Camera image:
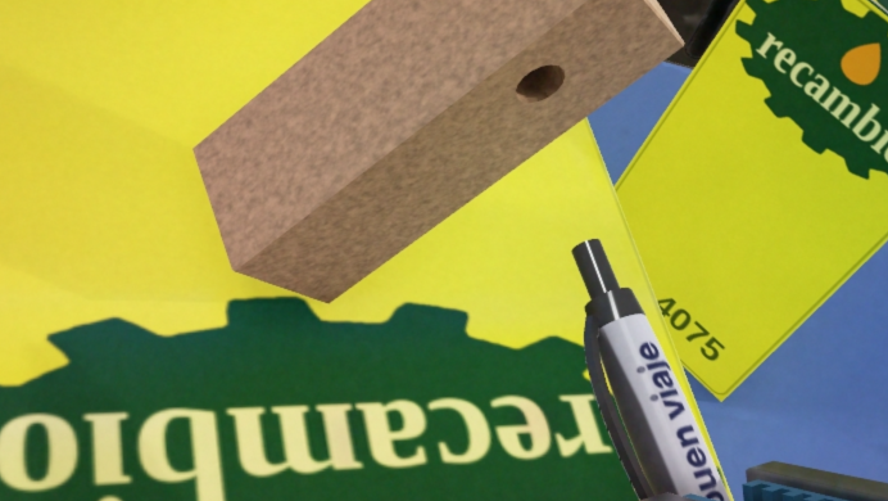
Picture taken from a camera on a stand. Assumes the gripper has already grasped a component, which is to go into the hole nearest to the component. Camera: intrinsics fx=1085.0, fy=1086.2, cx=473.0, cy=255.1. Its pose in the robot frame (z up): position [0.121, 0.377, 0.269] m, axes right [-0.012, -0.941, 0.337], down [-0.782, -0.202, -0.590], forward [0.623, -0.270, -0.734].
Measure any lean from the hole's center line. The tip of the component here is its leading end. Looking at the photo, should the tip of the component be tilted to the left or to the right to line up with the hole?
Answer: To the left.

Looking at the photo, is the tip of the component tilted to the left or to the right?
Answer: To the right.

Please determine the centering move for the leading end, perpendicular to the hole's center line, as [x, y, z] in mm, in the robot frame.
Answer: [0.2, -0.6, 8.8]

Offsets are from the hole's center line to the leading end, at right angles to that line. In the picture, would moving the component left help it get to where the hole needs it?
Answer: No

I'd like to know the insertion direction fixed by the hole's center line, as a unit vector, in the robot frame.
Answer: [0.92, 0.38, 0.00]

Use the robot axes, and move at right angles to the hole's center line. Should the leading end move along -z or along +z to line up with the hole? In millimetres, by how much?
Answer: +z, 8.8 mm

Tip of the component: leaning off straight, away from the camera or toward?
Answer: Toward

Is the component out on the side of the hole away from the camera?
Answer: Yes

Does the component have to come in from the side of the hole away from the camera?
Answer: Yes

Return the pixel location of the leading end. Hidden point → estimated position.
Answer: [585, 246]

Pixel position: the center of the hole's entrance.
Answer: [540, 84]

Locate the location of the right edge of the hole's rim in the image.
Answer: [564, 70]

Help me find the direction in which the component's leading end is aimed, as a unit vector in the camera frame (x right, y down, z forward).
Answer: [-0.33, -0.87, 0.36]

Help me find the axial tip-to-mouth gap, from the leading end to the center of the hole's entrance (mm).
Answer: 28.8 mm

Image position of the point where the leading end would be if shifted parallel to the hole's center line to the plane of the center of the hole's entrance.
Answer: [518, 118]
